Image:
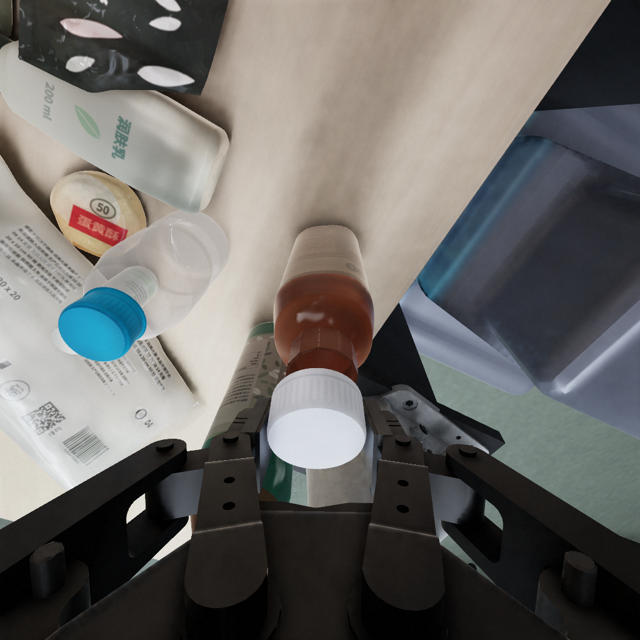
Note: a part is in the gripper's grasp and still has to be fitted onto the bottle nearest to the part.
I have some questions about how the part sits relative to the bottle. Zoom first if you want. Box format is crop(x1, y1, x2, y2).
crop(230, 300, 410, 480)
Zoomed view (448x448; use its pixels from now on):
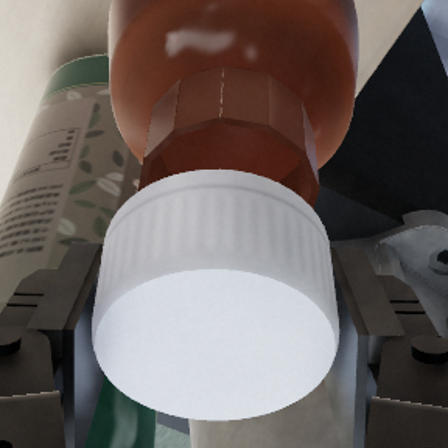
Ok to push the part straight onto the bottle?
No. Swing the part's back end 4° towards the camera, pivoting on its leading end. Shift the part 0.001 m right and 0.004 m towards the camera. Then guide it straight on.
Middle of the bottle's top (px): (227, 192)
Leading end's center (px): (216, 248)
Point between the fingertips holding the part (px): (216, 310)
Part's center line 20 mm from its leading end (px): (215, 346)
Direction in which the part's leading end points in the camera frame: [0.01, -0.56, 0.83]
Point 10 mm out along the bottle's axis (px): (226, 230)
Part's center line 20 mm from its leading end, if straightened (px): (211, 339)
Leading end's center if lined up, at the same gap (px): (226, 231)
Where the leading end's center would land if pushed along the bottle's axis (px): (218, 208)
